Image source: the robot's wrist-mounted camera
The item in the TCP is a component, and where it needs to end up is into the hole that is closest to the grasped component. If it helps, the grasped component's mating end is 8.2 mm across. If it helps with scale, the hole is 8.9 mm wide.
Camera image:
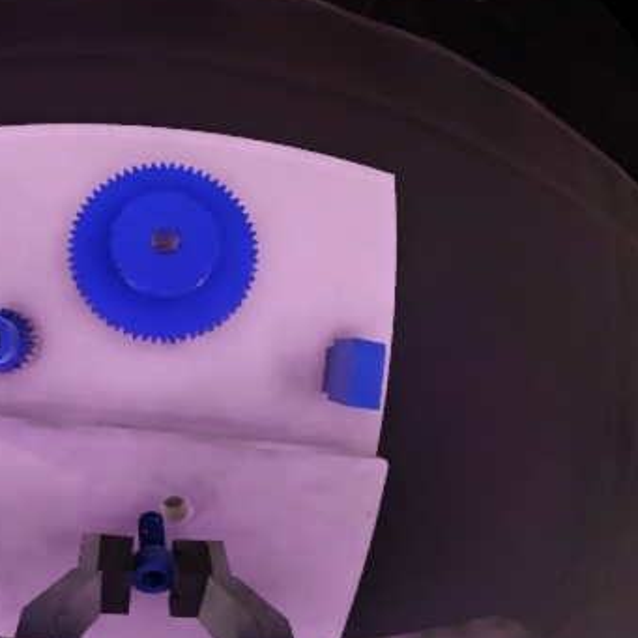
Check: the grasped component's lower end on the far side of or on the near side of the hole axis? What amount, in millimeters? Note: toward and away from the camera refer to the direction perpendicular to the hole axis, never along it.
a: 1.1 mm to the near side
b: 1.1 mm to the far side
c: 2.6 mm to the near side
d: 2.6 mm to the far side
d

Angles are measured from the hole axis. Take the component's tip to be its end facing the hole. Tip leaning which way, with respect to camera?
Toward the camera.

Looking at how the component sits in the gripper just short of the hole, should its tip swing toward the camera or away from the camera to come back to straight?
Its tip should swing 16° away from the camera.

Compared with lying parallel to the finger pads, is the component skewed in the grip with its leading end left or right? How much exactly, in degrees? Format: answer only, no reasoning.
0°
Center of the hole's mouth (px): x=175, y=509
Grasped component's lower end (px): x=150, y=520
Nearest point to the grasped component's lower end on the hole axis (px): x=175, y=510
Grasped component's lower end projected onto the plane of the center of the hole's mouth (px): x=150, y=518
